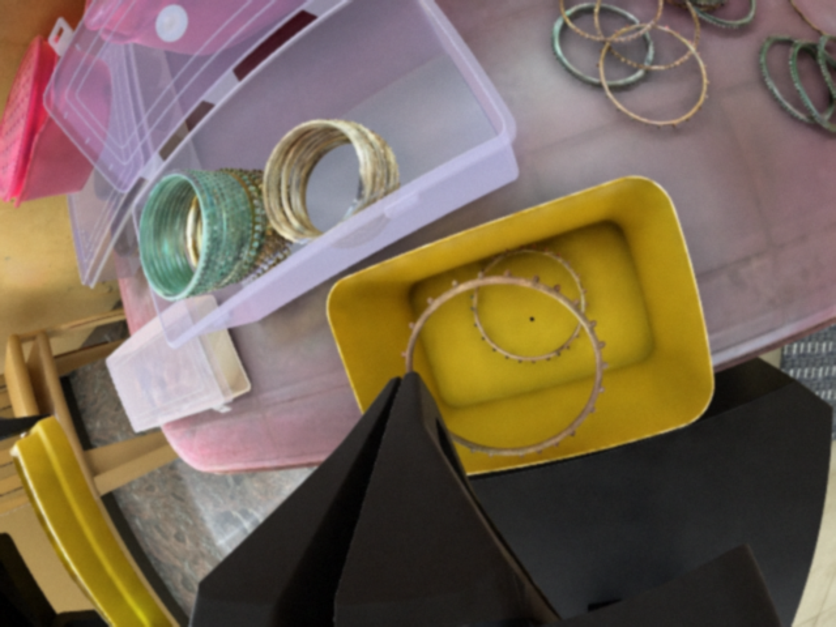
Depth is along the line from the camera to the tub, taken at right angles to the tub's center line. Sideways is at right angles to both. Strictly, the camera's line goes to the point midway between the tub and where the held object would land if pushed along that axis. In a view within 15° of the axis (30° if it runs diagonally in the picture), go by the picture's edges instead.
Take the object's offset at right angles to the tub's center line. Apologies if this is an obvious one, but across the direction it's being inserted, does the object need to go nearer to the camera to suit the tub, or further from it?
nearer

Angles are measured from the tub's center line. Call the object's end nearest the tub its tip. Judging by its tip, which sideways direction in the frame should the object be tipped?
Right

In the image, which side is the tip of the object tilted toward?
Left

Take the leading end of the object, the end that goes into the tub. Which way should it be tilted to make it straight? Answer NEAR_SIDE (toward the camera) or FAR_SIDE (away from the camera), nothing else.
FAR_SIDE
